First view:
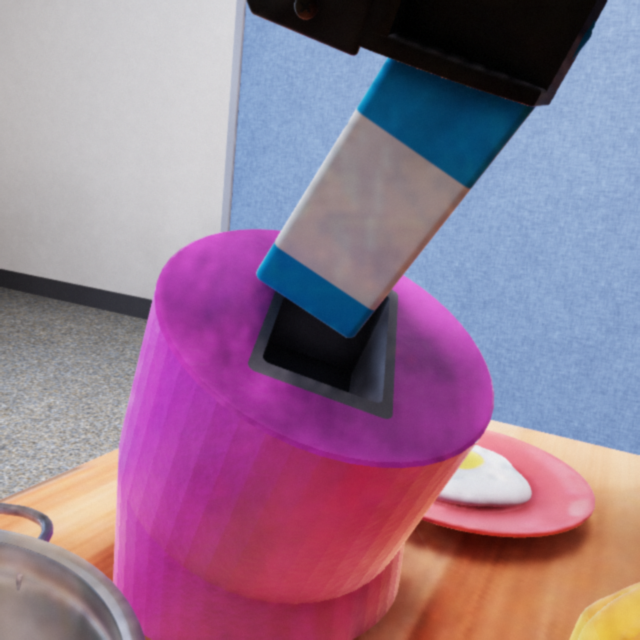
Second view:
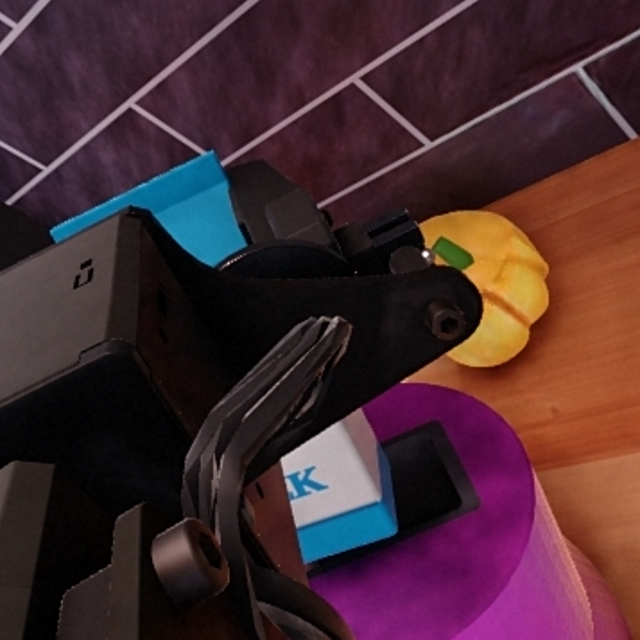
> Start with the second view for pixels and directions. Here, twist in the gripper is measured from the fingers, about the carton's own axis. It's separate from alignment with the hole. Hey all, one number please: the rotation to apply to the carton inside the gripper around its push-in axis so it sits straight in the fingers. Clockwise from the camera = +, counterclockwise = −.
-9°
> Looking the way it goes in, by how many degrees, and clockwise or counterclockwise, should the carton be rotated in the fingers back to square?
It should be rotated 9° counterclockwise back to square.
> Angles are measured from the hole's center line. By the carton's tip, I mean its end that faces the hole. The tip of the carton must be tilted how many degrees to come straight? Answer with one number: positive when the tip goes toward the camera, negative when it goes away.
-10°
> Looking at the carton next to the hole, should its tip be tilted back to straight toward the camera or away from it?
Its tip should be tilted back away from the camera.
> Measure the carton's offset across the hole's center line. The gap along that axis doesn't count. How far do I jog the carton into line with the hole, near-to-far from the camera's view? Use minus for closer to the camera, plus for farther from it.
+3.1 mm
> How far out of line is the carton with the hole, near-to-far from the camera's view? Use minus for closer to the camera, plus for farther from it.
-3.1 mm
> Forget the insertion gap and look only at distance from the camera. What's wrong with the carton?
Too close to the camera.
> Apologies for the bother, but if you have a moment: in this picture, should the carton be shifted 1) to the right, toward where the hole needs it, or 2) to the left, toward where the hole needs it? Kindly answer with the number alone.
1
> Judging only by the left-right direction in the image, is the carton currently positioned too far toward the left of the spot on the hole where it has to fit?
Yes
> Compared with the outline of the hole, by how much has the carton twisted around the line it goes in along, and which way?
Clockwise, 7°.
